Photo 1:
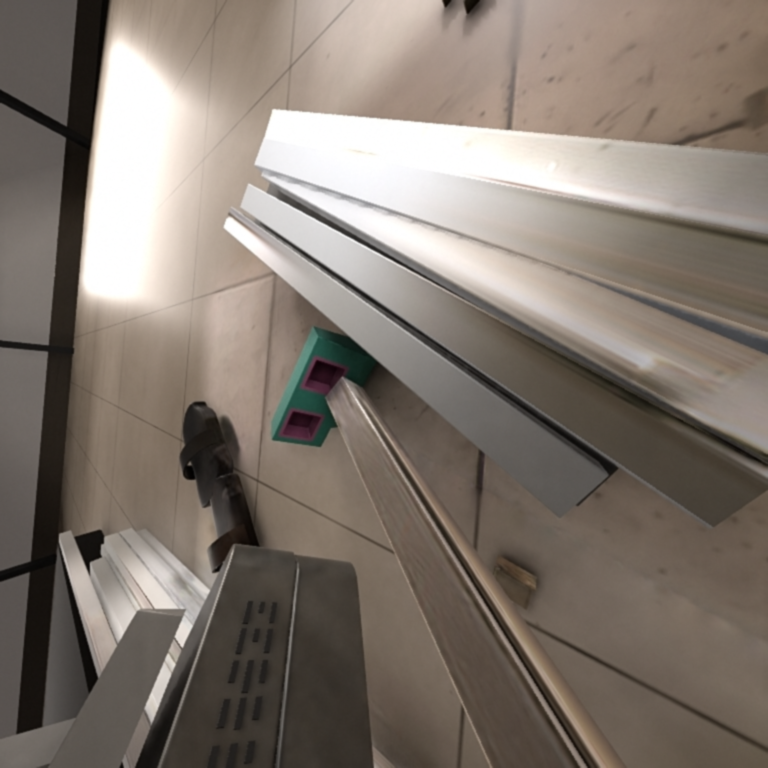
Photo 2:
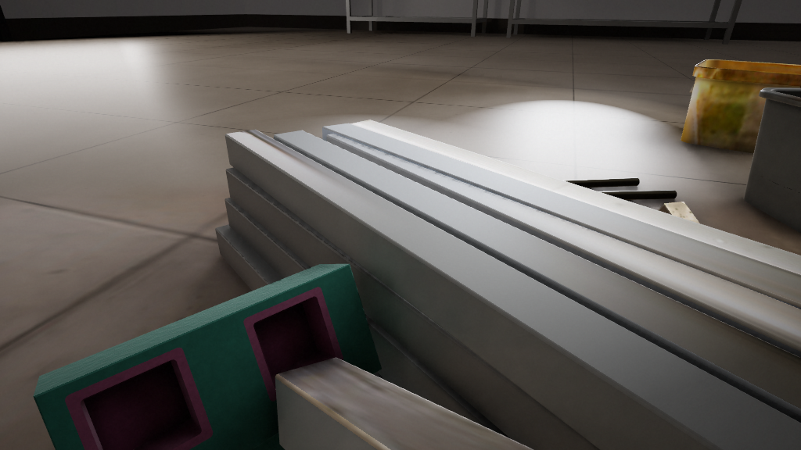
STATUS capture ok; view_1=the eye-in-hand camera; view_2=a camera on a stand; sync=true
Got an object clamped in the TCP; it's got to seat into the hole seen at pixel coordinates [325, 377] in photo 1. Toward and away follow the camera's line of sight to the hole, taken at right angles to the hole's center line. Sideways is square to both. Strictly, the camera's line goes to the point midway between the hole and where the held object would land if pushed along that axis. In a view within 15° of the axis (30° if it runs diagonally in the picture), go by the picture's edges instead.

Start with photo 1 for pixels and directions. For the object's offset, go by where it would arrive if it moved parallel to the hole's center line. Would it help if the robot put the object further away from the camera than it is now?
No
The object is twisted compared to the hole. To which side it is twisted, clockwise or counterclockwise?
Clockwise
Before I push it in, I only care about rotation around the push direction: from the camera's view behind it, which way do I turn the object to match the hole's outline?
Counterclockwise
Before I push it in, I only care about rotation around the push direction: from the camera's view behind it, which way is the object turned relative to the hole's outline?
Clockwise
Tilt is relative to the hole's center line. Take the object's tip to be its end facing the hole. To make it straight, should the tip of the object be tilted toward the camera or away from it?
The tip should be tilted 3° away from the camera.
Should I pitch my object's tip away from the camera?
Yes.
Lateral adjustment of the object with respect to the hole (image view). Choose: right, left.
Left
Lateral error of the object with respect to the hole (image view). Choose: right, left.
Right
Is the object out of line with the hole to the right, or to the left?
right
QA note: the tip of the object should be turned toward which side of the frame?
Right
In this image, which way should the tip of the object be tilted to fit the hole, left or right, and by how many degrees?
Right, 2 degrees
